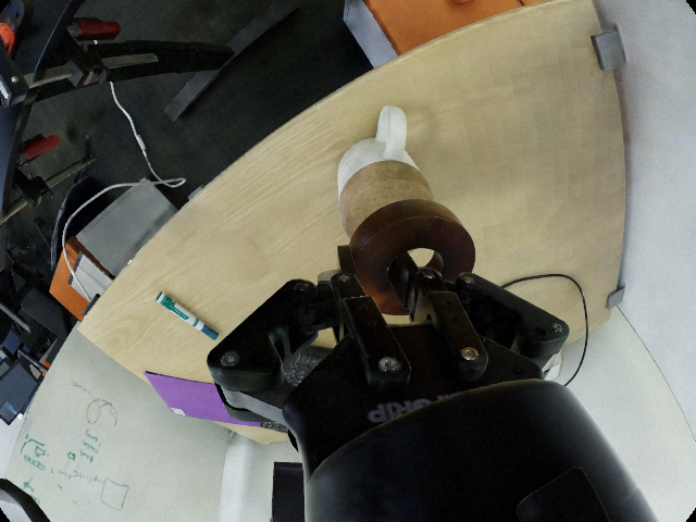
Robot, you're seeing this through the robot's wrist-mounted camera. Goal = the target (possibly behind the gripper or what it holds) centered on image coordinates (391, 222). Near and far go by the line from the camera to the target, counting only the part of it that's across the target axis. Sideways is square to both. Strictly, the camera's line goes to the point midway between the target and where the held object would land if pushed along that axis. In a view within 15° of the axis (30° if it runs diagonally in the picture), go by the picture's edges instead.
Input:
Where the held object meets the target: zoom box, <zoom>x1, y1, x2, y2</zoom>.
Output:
<zoom>290, 140, 540, 390</zoom>
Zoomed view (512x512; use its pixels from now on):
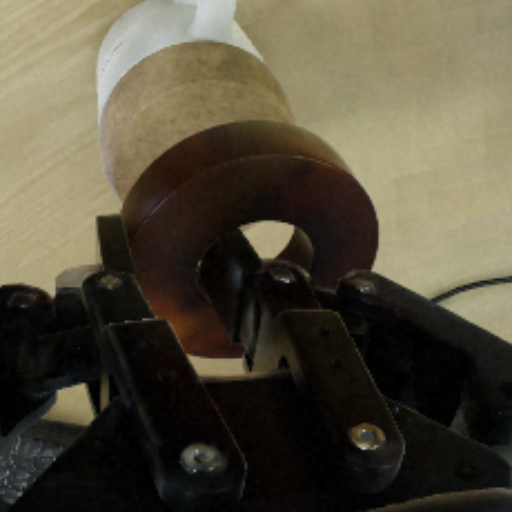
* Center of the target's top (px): (207, 167)
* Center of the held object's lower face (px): (240, 230)
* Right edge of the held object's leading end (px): (355, 189)
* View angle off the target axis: 31°
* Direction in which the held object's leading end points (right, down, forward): [-0.09, -0.63, 0.77]
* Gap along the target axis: 62.8 mm
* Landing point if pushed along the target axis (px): (207, 136)
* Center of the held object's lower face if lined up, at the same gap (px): (237, 265)
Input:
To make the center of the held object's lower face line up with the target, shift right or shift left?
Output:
Left
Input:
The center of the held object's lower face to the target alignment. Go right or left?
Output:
Left
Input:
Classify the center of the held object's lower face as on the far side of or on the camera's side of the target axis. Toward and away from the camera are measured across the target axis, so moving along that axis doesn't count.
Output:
Camera's side
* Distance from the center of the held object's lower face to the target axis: 13.8 mm
